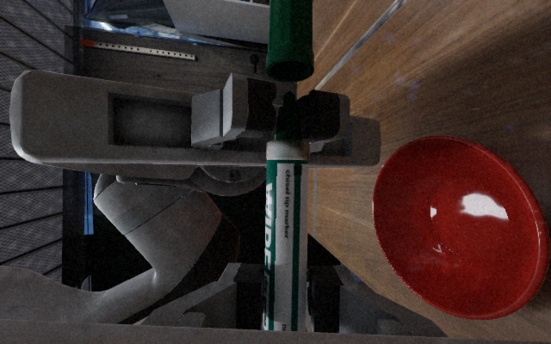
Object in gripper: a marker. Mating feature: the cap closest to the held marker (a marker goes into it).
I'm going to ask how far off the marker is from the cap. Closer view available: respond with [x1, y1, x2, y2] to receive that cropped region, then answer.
[230, 40, 360, 170]
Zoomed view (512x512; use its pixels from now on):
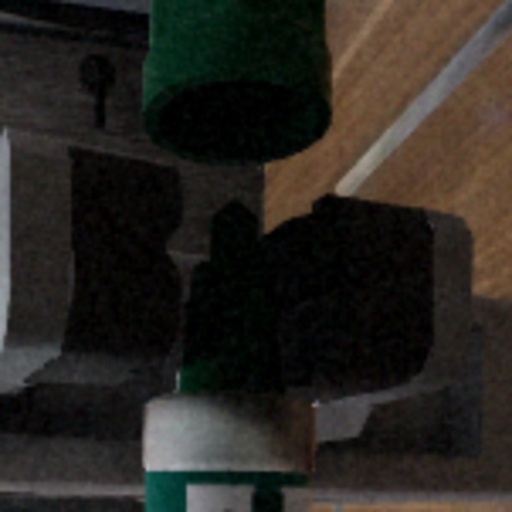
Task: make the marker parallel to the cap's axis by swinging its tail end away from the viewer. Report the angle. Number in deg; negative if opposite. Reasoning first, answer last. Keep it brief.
If it were straight, the marker would be seen about 68° from end-on
It's seen about 69° from end-on
Its tail end leans 69 - 68 = 1° away from the viewer, so its leading end points toward the viewer
So: -1
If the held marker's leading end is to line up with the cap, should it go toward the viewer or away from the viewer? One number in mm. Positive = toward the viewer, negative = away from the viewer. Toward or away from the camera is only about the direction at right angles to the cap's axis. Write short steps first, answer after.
Leading end at [234, 197], cap at [236, 123]
Gap along the axis ≈ 5.7 mm
Pushed straight in, it lands at [235, 140]
Its miss has a component of 16.8 px away from the viewer
Scale that way ≈ 5.11 px/mm
Offset = 16.8 / 5.11 = 3.3 mm
So: 3.3
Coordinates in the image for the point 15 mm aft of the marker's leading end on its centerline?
[231, 351]
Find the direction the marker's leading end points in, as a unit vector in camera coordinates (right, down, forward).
[0.02, -1.00, -0.02]
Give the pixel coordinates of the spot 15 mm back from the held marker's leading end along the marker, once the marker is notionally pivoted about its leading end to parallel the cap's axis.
[232, 350]
